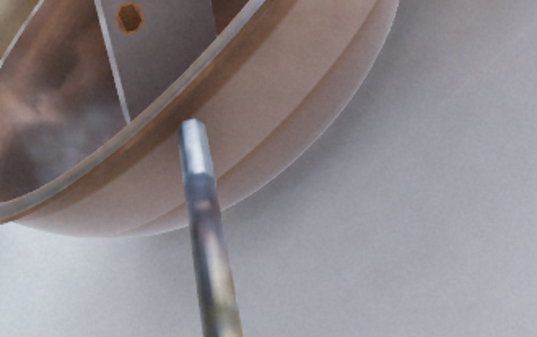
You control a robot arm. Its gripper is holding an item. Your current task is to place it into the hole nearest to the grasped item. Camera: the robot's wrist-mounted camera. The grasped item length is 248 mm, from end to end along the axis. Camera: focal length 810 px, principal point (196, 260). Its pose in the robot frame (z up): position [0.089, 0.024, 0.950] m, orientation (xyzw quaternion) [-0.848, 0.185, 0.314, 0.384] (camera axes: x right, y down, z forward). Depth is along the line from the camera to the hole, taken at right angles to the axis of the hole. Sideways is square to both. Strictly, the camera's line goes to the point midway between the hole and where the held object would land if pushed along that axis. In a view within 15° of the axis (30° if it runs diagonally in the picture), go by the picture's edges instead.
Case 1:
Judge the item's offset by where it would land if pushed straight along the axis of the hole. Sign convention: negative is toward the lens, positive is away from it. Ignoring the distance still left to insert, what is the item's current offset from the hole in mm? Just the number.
3.7
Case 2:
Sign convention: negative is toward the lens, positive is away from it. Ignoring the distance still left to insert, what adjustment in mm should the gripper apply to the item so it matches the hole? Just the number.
-3.7
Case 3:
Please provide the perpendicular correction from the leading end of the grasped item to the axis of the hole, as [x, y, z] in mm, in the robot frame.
[1.4, 0.3, 3.4]
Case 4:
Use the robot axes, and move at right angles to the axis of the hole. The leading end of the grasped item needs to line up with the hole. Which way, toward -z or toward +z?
+z
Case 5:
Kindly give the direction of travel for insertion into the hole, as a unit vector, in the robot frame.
[-0.20, 0.98, 0.00]
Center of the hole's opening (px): (129, 18)
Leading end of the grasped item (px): (191, 132)
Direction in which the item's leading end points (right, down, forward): [-0.07, -0.55, 0.83]
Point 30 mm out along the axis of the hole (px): (143, 43)
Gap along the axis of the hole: 95.9 mm
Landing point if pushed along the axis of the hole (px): (133, 28)
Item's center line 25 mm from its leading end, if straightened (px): (215, 175)
